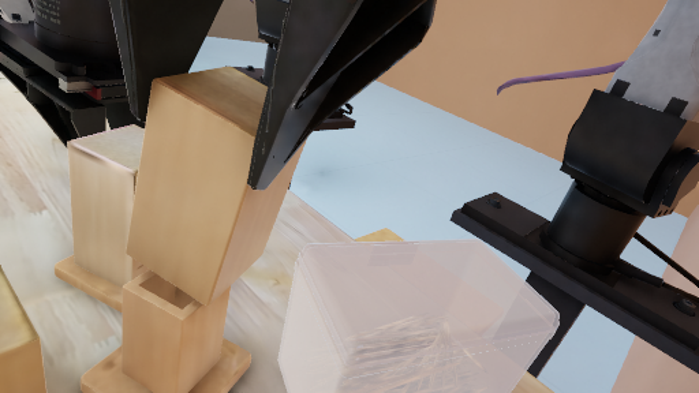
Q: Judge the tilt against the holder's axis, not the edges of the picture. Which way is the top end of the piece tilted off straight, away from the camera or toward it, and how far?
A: Toward the camera, 7 degrees
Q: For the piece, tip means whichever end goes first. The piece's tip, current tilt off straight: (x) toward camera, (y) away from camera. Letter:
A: y
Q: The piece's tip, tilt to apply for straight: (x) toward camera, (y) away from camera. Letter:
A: x
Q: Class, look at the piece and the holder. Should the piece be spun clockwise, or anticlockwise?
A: clockwise
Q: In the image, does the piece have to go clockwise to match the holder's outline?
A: Yes.
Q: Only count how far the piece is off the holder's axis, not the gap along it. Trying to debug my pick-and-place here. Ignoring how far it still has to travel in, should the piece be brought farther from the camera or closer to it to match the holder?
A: Closer
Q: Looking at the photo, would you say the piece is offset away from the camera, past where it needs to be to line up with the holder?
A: Yes
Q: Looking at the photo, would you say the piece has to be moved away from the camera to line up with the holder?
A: No
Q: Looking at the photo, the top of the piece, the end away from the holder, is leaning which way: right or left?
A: right
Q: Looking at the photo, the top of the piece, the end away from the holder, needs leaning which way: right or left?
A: left
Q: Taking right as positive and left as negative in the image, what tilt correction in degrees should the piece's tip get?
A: 6°
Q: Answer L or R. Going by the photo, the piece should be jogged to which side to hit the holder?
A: L
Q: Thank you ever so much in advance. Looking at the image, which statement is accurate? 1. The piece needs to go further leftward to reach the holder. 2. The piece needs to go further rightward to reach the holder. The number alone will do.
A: 1
